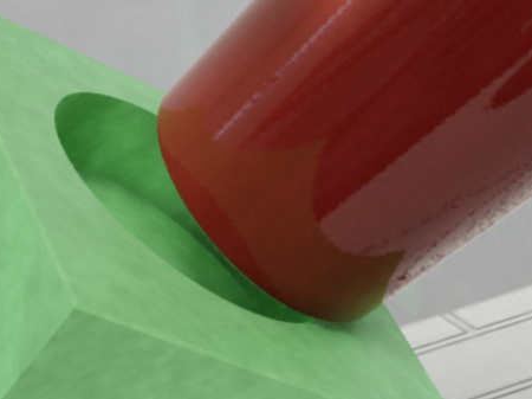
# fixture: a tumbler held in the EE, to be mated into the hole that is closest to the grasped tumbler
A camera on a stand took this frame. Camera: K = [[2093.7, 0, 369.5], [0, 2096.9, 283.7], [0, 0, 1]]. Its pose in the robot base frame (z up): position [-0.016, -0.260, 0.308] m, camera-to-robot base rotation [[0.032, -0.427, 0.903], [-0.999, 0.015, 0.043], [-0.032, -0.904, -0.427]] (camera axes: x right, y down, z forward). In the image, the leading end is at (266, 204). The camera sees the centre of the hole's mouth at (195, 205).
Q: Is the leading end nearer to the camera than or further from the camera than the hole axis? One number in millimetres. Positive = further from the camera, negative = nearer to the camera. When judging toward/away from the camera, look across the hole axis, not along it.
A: 10.8
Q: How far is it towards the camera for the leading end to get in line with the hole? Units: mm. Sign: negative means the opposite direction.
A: 10.8
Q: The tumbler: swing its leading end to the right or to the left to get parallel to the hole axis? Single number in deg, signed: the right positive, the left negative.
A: 8
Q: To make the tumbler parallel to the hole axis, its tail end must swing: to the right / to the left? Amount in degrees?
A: 8° left
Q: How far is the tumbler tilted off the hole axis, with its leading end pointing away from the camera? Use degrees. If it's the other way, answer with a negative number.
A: 8
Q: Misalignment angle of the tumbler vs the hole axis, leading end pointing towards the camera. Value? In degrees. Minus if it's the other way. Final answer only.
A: -8
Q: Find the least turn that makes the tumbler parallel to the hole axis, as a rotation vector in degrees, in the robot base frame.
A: [-7, 7, 6]
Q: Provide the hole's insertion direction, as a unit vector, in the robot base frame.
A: [-0.04, 0.64, -0.77]
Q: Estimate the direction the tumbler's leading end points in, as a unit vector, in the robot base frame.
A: [0.12, 0.72, -0.68]
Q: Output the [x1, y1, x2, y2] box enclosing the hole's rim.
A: [55, 92, 328, 322]
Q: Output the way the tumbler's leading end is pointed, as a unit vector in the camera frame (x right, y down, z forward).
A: [-0.69, 0.57, 0.43]
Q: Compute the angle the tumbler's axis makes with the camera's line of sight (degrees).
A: 64
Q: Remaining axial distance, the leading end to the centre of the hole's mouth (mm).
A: 7.3 mm
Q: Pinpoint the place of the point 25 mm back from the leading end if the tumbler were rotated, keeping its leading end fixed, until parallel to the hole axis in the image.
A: (332, 123)
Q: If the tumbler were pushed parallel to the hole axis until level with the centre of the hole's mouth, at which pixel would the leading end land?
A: (248, 227)
